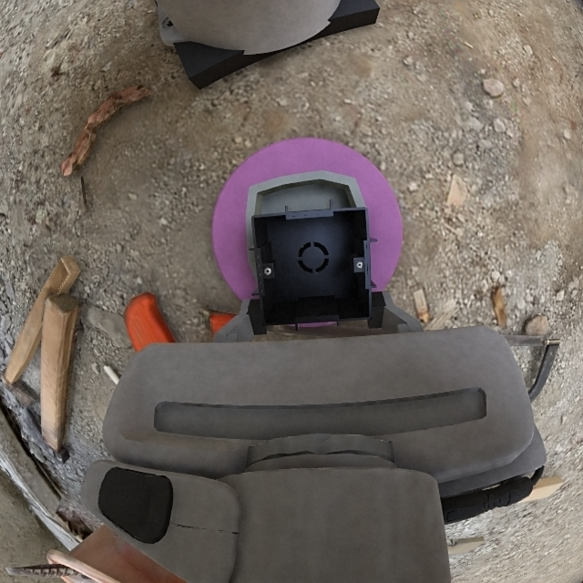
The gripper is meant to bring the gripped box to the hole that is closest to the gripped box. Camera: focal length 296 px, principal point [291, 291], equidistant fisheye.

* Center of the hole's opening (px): [306, 233]
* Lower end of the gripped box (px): [313, 257]
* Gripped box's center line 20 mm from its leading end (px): [313, 261]
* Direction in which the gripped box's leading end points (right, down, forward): [0.07, -0.24, 0.97]
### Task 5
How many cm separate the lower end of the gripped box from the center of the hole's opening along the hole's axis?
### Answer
Unclear when looking along the axis: probably 0 to 1.6 cm. A side view would settle it.
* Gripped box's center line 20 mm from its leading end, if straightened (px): [313, 261]
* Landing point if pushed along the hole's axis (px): [313, 257]
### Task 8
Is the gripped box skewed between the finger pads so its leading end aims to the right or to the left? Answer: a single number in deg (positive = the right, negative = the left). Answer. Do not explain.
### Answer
0
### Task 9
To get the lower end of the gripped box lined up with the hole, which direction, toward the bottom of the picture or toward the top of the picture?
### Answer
Up
